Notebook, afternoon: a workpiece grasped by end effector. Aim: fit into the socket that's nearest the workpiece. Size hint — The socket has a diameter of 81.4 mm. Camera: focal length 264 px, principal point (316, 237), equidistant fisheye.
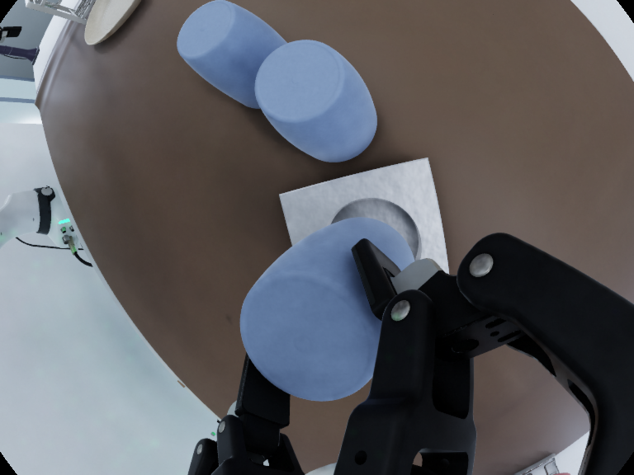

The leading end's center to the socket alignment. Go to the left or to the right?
Right

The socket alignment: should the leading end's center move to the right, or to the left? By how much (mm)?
2.8 mm right

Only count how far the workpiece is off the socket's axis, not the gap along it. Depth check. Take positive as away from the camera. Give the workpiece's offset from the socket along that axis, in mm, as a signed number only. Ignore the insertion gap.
+11.4

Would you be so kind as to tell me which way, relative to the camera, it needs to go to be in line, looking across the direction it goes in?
Toward the camera

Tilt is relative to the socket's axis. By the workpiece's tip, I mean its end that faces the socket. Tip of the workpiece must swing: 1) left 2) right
1

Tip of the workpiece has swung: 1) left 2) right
2
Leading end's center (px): (360, 272)
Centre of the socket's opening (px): (371, 249)
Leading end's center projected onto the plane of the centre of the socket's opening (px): (363, 261)
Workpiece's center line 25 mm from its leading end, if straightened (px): (356, 285)
